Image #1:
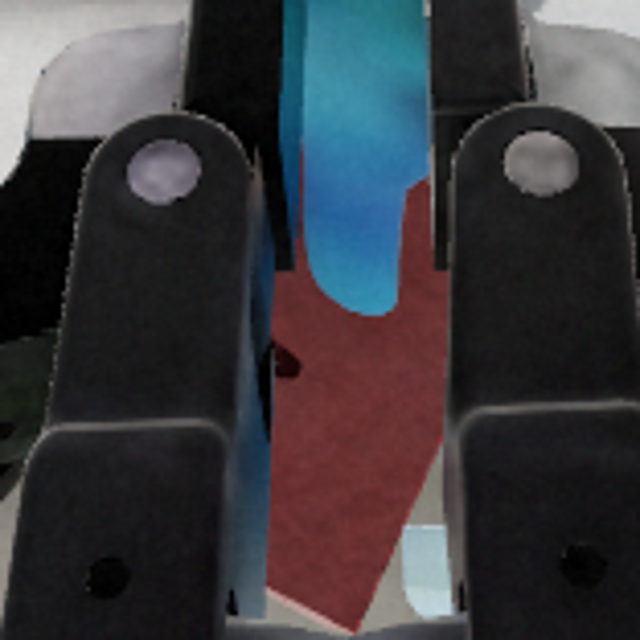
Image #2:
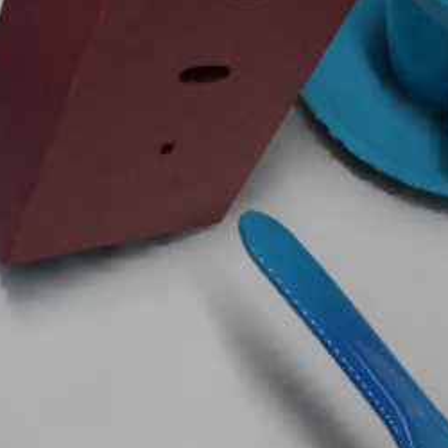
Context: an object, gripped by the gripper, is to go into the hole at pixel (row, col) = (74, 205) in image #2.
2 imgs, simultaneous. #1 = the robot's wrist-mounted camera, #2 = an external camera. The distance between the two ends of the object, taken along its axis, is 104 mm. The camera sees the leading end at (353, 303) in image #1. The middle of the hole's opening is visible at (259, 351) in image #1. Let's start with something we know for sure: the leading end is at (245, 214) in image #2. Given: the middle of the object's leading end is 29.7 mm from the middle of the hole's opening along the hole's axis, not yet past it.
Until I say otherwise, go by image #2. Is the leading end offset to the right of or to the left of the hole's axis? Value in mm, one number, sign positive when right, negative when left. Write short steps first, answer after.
Leading end at (245, 214), hole at (205, 74)
Gap along the axis ≈ 29.7 mm
Pushed straight in, it lands at (164, 101)
Its miss has a component of 48.7 px left
Scale that way ≈ 5.16 px/mm
Offset = 48.7 / 5.16 = 9.4 mm
=> -9.4
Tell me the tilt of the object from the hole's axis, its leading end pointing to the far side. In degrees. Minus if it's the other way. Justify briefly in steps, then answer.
If it were straight, the object would be seen about 64° from end-on
It's seen about 78° from end-on
Its back end leans 78 - 64 = 14° to the far side, so its leading end points to the near side
=> -14
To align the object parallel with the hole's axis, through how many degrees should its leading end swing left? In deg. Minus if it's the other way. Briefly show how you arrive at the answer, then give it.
Leading end at (245, 214)
50 mm back along its center line: (425, 432)
If it were straight, that would be at (410, 442)
The difference has a component of 16.8 px right
At about 5.99 px/mm, that's 16.8 / 5.99 = 2.8 mm
Its back end leans asin(2.8 / 50) = 3° that way, so its leading end points left
=> -3
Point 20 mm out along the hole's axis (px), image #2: (260, 147)
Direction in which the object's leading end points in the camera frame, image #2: [-0.63, -0.76, 0.14]
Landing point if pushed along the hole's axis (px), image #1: (323, 331)
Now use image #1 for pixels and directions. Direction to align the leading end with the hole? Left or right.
Left
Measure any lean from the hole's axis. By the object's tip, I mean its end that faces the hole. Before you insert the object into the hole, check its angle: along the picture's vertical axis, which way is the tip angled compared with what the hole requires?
Down
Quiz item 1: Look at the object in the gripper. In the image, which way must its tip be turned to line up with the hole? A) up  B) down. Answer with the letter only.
A
